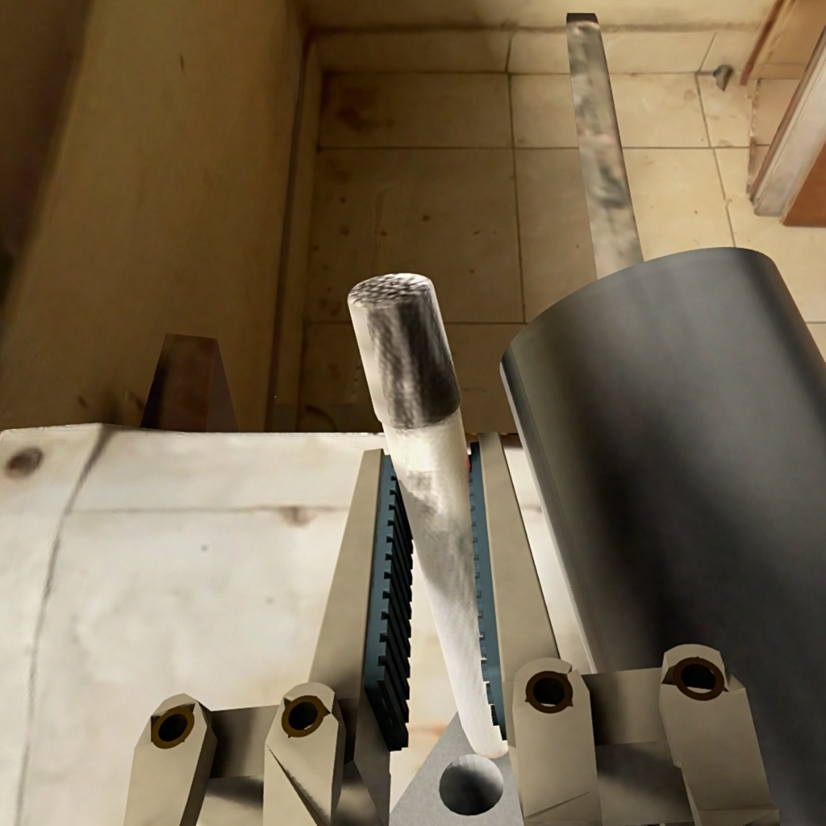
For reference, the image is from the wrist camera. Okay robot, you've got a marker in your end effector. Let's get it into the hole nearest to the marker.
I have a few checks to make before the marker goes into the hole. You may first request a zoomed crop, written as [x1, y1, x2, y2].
[290, 486, 630, 826]
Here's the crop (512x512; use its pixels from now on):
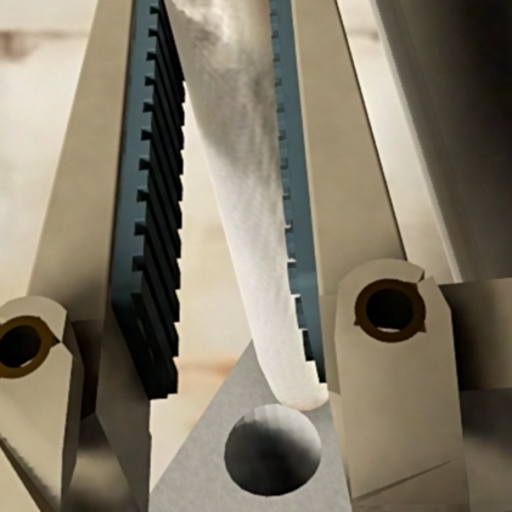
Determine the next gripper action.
Swing the marker's back end 2° right and 9° away from the camera, pivoting on its leading end. Move the marker 8.0 mm left and 10.2 mm towards the camera. Then guide it straight in.
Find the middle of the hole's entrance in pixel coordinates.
(271, 448)
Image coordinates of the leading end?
(303, 379)
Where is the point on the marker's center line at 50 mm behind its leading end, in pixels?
(264, 206)
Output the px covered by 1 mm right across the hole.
5.5
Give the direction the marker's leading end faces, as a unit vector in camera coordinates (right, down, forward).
[0.19, 0.82, 0.54]
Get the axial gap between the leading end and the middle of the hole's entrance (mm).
3.8 mm
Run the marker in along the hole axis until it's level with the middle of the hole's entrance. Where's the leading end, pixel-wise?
(305, 393)
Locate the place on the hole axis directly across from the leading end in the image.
(268, 433)
